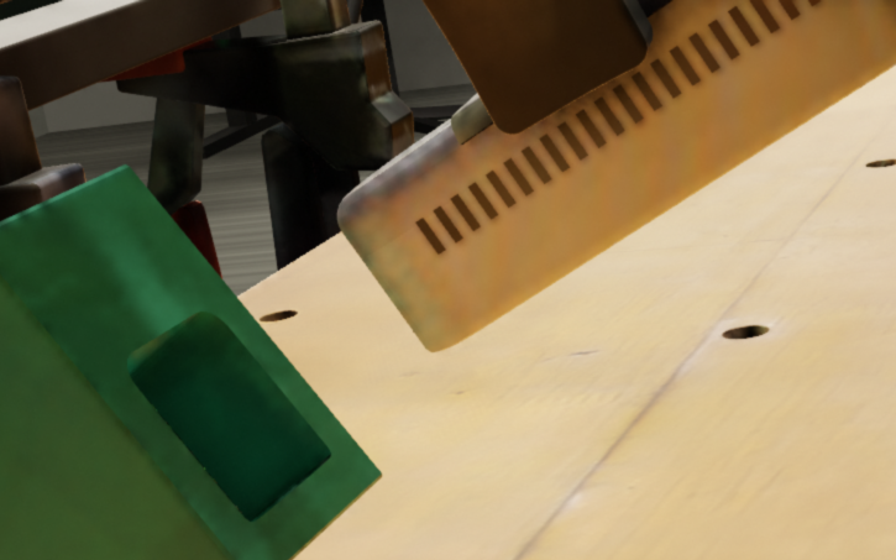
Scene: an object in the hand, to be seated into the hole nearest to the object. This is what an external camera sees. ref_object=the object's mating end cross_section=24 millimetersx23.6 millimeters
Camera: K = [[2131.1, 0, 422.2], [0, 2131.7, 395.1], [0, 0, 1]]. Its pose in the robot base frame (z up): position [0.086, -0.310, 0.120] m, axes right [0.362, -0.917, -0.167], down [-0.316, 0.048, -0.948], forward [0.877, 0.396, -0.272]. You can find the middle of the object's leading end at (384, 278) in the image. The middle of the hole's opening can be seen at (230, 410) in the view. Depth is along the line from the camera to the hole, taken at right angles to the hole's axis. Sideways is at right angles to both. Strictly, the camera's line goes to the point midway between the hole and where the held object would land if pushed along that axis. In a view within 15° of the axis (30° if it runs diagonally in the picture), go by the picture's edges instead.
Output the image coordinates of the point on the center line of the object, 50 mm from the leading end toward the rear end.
(686, 76)
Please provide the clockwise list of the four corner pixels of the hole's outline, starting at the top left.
(116, 362), (210, 303), (334, 454), (251, 526)
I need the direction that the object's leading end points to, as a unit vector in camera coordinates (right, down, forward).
[-0.77, 0.49, 0.41]
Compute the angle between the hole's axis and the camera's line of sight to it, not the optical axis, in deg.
57°
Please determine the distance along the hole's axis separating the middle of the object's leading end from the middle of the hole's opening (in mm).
32.4 mm
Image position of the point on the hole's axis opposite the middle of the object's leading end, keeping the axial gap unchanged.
(382, 279)
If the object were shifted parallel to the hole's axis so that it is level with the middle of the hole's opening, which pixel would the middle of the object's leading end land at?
(231, 409)
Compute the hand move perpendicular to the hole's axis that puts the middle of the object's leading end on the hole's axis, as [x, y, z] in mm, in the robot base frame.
[-0.6, 0.0, 0.0]
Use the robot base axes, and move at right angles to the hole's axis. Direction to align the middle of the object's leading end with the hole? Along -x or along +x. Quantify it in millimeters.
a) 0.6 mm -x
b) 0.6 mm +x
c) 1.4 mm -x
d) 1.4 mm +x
a
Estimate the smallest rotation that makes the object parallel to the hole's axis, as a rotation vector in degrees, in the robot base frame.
[-6, -2, -4]
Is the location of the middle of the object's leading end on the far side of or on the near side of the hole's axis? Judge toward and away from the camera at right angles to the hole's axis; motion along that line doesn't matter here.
Far side
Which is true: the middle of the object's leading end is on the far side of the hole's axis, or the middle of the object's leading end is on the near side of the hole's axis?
Far side
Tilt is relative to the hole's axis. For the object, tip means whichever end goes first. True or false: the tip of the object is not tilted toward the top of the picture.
False
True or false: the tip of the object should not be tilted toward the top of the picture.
True
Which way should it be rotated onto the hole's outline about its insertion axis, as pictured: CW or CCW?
CW
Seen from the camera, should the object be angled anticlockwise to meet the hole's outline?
No
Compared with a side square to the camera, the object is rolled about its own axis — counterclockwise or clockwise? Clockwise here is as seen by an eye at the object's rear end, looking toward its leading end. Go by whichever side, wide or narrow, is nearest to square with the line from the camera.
Counterclockwise
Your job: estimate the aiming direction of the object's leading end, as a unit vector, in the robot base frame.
[-0.07, 0.89, -0.44]
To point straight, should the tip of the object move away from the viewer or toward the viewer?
away
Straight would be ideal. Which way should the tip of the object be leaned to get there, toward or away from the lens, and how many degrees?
Away from the lens, 4°
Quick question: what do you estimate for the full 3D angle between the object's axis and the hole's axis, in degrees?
7°
